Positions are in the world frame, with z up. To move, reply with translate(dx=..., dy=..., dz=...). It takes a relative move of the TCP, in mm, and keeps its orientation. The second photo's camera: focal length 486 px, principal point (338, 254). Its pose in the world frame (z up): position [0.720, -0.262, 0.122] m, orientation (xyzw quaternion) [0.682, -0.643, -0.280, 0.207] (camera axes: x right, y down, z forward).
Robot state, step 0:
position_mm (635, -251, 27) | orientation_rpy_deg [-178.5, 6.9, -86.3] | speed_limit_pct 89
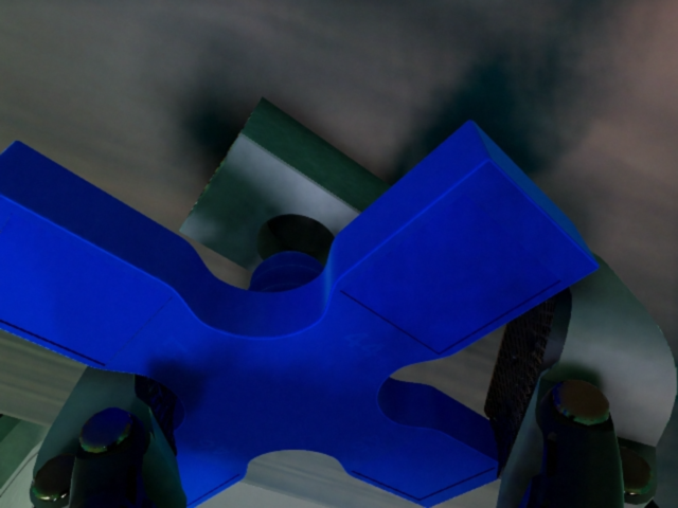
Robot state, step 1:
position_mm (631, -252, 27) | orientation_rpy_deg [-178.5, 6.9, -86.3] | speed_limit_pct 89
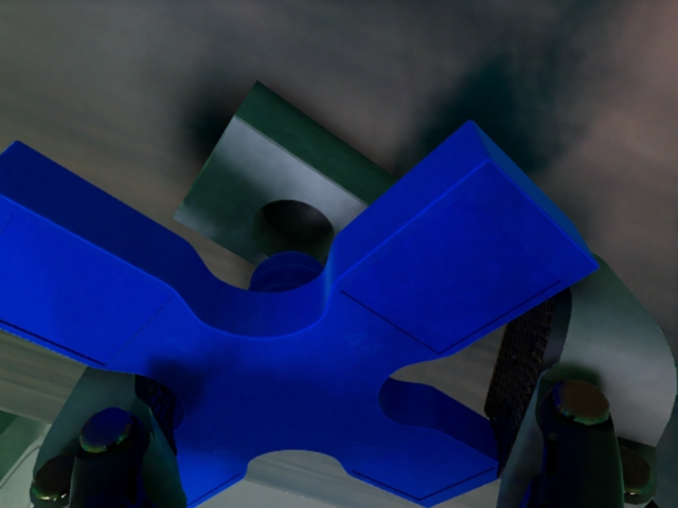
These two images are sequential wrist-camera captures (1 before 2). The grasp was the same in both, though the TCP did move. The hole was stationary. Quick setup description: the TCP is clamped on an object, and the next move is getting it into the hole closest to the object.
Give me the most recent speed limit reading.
89%
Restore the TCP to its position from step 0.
translate(dx=4, dy=1, dz=0)
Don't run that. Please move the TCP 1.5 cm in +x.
translate(dx=15, dy=0, dz=0)
